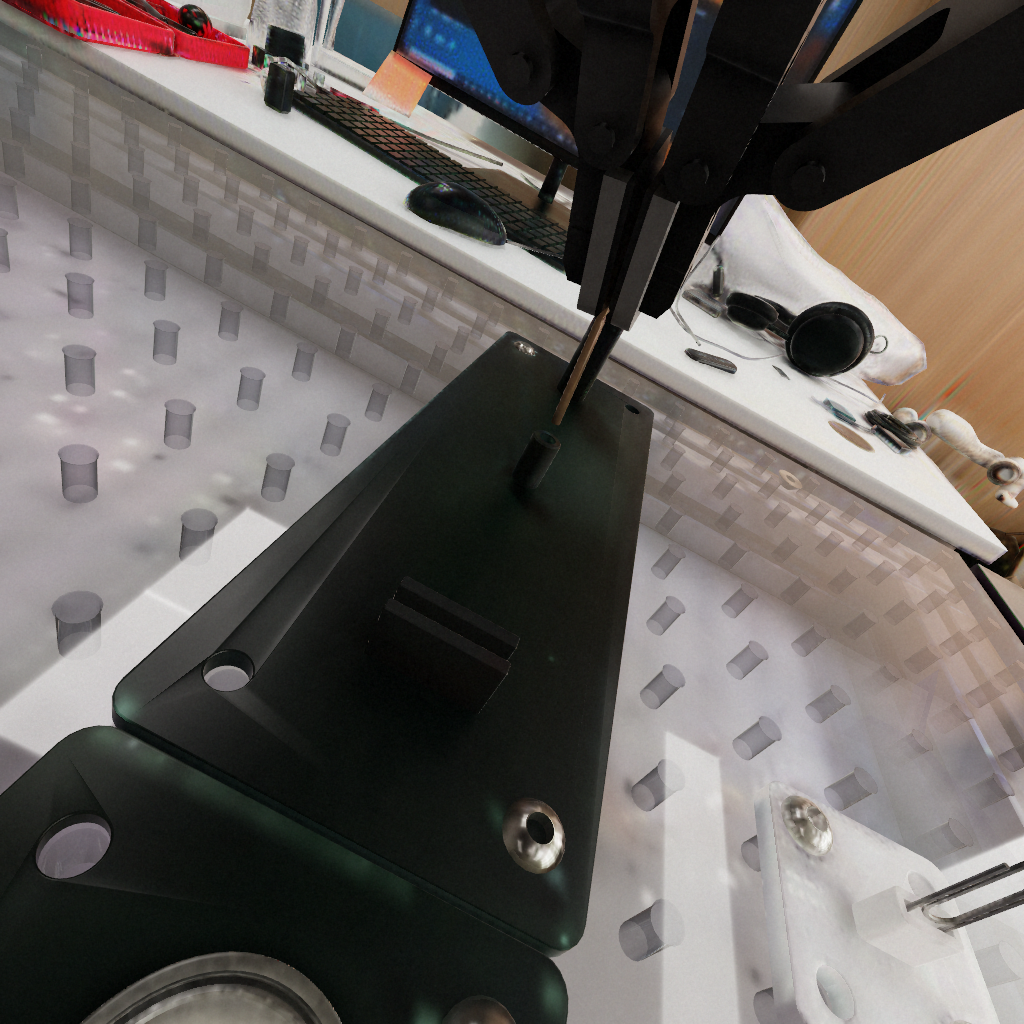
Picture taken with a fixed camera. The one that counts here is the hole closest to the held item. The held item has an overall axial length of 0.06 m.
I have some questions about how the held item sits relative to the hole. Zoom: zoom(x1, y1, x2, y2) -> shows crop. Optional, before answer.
zoom(470, 300, 630, 460)
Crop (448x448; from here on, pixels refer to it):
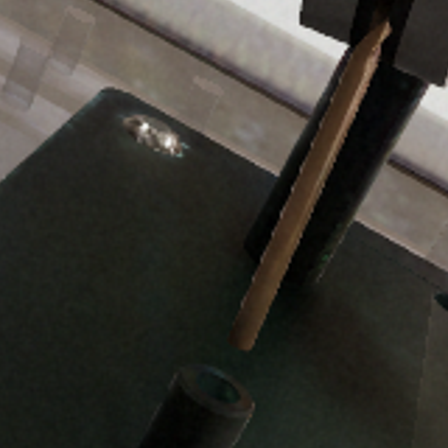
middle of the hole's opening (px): (217, 387)
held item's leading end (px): (238, 345)
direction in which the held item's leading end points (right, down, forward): [-0.38, 0.86, 0.35]
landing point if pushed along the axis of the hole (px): (229, 360)
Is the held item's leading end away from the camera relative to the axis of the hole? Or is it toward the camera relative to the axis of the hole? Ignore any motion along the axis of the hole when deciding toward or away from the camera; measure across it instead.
away
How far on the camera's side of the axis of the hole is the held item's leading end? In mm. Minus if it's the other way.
-6
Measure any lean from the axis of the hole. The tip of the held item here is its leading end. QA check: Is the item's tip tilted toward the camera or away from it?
The tip is tilted 14° toward the camera.
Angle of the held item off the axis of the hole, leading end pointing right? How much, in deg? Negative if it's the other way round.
5
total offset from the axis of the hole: 6 mm
